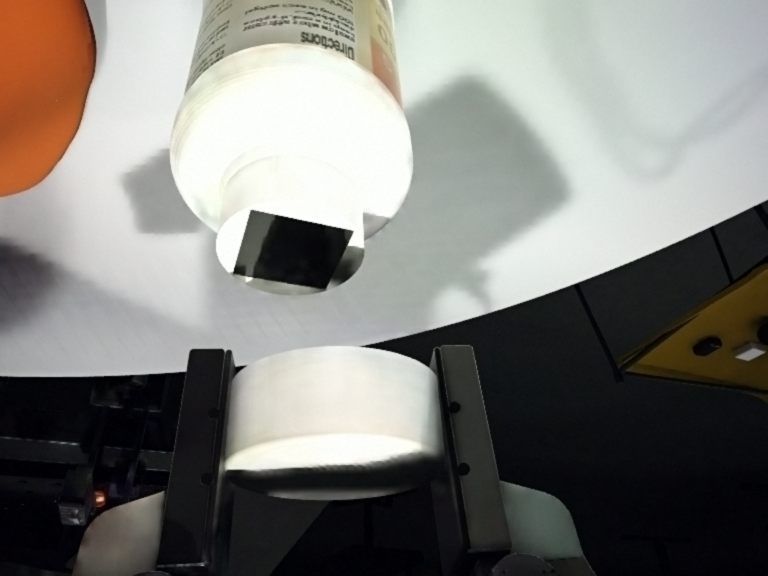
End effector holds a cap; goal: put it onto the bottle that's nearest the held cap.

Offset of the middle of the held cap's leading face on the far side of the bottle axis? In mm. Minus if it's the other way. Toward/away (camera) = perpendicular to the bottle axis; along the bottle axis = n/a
5.8
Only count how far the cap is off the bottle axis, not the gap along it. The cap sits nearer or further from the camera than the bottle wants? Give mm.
Further, 5.8 mm.
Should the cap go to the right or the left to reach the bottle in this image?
The left
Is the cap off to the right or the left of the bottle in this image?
The right
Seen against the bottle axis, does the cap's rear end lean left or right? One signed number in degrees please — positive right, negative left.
-1
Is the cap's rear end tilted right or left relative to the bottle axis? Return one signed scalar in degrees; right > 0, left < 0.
-1
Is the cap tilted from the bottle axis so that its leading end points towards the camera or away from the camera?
Towards
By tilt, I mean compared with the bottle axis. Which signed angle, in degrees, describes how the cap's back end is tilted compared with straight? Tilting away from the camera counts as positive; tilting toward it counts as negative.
+4°
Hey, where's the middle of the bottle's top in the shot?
[291, 252]
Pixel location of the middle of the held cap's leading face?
[336, 392]
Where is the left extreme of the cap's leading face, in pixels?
[231, 392]
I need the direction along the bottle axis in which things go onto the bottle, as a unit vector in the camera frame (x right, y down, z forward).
[-0.06, -0.80, 0.59]
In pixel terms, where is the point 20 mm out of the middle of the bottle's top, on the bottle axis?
[288, 333]
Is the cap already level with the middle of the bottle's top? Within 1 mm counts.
No
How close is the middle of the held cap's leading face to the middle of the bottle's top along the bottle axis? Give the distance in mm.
29.7 mm
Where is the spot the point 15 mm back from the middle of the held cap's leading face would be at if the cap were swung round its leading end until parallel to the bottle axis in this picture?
[337, 470]
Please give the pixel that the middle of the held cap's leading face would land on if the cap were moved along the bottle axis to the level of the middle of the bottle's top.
[334, 270]
